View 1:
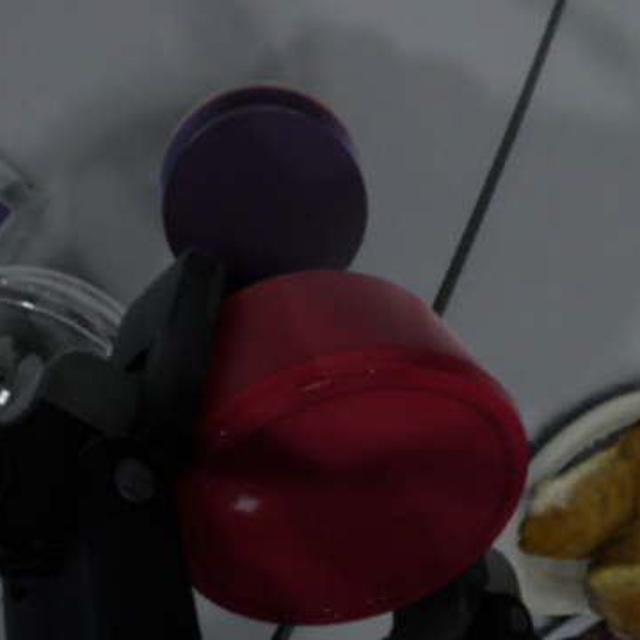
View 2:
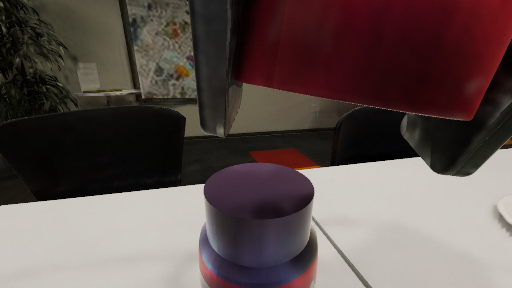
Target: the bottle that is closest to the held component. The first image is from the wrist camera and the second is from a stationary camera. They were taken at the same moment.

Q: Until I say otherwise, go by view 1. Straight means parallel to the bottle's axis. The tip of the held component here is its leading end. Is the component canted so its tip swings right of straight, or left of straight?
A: Left
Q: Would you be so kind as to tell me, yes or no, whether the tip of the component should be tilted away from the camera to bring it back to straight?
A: Yes
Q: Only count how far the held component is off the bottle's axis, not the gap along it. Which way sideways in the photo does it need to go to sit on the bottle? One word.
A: left
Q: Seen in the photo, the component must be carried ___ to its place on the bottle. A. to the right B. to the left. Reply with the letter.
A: B
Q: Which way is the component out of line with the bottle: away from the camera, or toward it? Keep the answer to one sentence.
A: It is out of line away from the camera.
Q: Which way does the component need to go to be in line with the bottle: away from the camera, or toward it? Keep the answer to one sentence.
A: It needs to go toward the camera.
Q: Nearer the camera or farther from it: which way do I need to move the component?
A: Nearer the camera.
